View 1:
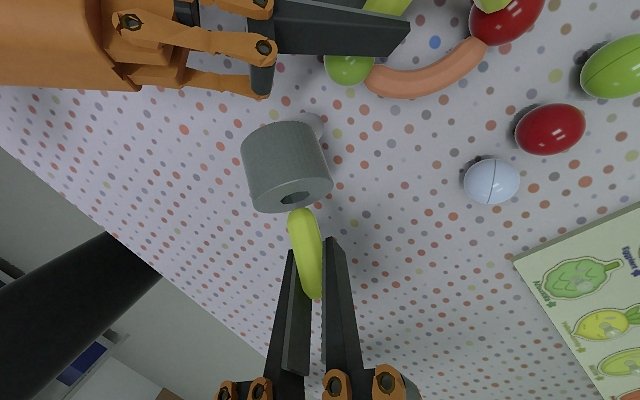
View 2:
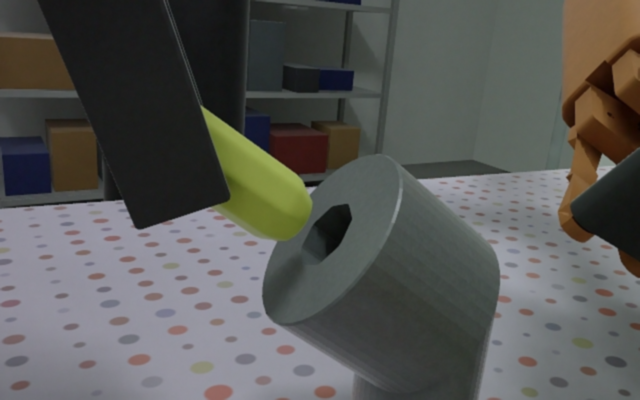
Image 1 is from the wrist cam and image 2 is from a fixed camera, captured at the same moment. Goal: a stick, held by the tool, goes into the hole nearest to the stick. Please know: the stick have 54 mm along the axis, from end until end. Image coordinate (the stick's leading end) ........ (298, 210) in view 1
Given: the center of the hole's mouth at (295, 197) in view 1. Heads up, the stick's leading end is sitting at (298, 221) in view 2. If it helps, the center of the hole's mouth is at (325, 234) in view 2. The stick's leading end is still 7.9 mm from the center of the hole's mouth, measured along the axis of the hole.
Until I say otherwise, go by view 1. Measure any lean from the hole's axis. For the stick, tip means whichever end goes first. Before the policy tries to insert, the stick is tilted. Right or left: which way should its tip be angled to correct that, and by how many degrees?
Left, 2 degrees

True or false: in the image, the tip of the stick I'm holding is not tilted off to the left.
True

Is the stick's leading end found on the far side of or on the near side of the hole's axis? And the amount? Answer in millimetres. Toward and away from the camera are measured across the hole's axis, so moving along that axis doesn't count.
Far side, 1.8 mm

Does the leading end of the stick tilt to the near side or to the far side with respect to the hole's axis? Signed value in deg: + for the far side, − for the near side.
-3

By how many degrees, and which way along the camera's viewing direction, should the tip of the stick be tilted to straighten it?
3° away from the camera
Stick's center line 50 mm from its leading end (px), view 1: (319, 290)
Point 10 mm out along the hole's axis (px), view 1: (299, 212)
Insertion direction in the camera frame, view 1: [-0.30, -0.91, 0.29]
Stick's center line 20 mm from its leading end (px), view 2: (236, 178)
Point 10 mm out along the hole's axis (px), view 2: (297, 213)
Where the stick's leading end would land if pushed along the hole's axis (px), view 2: (320, 237)
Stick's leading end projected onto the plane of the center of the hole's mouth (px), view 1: (295, 198)
